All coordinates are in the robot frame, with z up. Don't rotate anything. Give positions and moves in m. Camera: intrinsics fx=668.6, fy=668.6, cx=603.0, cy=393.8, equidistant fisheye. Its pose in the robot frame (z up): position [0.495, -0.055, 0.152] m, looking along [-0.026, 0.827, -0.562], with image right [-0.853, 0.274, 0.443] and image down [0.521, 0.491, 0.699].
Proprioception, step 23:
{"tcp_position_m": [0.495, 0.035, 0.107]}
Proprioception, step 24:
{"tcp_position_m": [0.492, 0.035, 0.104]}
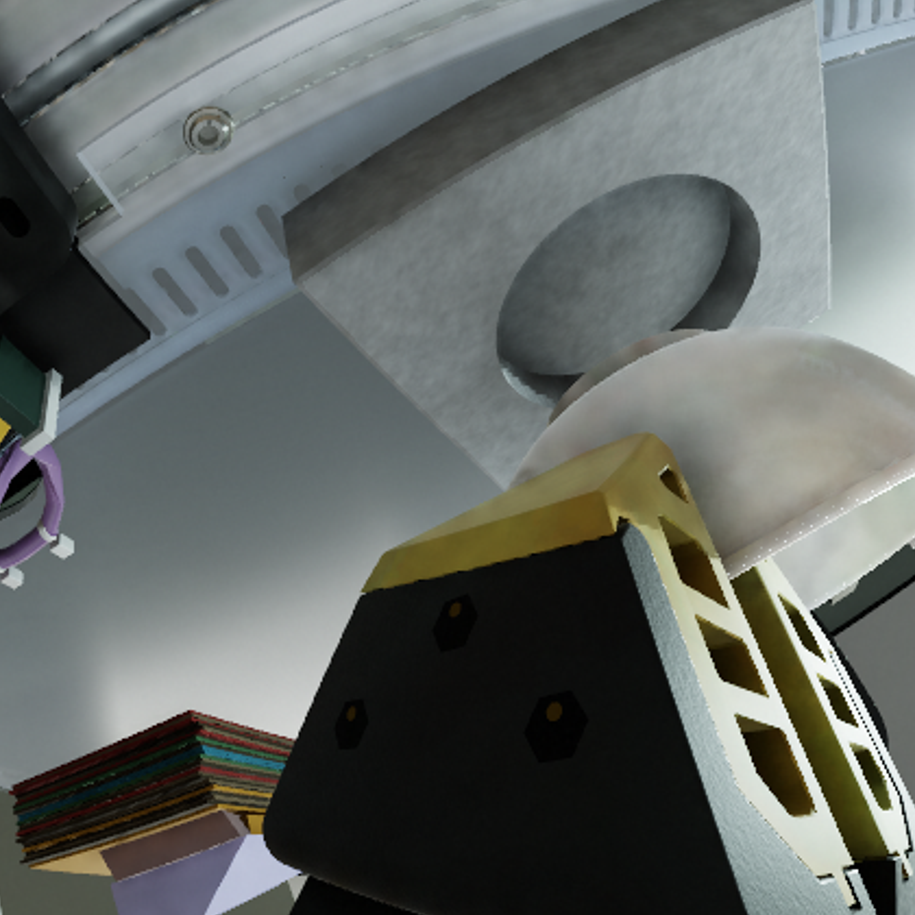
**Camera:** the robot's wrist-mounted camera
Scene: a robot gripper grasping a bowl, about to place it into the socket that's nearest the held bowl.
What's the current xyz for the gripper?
[0.492, 0.035, 0.104]
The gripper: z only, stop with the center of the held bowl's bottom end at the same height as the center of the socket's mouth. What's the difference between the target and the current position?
[0.000, 0.000, -0.035]
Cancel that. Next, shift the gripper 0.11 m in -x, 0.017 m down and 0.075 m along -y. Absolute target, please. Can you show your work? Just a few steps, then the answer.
Now at [0.492, 0.035, 0.104]
Move by [-0.110, -0.075, -0.017]
x: 0.492 - 0.110 = 0.382
y: 0.035 - 0.075 = -0.040
z: 0.104 - 0.017 = 0.087
Answer: [0.382, -0.040, 0.087]
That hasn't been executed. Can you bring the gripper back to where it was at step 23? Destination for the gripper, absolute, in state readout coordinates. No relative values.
[0.495, 0.035, 0.107]
